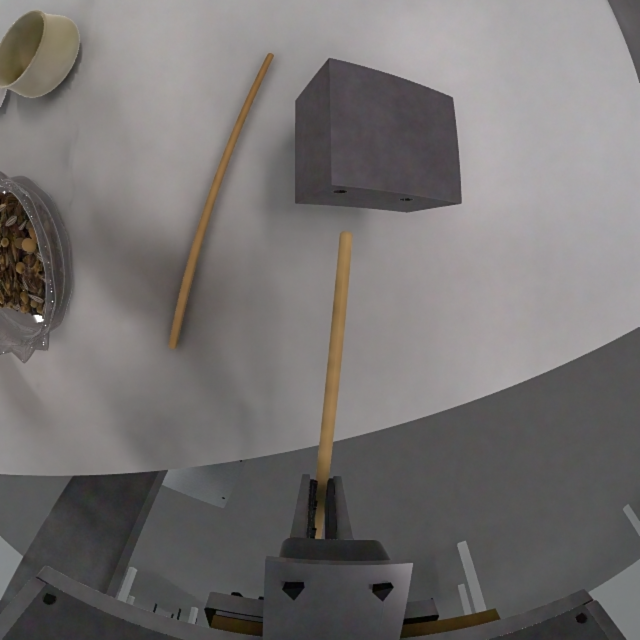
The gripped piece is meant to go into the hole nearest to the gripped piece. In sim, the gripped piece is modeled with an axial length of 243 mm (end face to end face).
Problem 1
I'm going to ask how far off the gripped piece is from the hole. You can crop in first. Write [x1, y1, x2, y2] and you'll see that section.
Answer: [260, 140, 410, 290]
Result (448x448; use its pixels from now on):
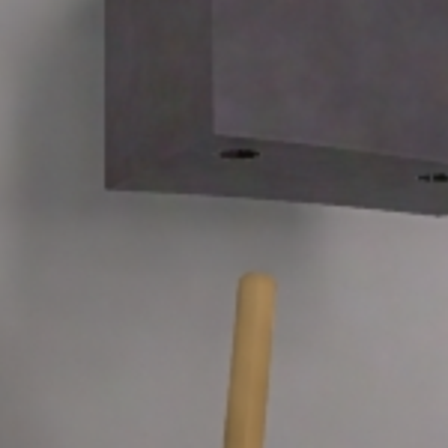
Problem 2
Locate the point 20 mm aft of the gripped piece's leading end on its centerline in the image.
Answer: [244, 430]
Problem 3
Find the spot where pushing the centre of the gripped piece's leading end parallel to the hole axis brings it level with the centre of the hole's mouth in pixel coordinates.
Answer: [256, 143]
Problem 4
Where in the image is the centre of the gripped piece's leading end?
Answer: [258, 273]
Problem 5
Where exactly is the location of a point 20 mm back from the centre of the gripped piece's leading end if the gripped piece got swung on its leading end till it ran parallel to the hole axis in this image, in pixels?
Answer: [259, 432]
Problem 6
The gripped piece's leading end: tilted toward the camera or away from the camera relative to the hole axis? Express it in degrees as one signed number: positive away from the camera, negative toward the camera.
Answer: -3.0
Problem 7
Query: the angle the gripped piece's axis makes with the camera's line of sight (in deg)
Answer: 88.0°
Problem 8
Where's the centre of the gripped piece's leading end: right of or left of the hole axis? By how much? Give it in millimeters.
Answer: right, 2 mm
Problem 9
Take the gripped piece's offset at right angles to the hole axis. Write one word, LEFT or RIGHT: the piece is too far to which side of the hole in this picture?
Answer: RIGHT
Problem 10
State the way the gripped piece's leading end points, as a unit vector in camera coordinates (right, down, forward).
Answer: [0.08, -0.97, -0.24]
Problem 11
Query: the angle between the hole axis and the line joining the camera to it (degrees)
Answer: 78.0°
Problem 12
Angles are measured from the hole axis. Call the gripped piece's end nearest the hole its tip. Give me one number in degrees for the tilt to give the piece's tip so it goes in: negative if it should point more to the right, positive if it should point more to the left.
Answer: +5.2°
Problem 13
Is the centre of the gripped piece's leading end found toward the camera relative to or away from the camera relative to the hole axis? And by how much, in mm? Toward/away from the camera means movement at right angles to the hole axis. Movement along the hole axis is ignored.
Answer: toward, 7 mm
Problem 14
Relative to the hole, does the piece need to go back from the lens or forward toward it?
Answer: Back from the lens, 7 mm.
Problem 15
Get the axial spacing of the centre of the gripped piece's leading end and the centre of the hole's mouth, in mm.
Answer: 17 mm
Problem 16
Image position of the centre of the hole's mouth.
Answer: [238, 154]
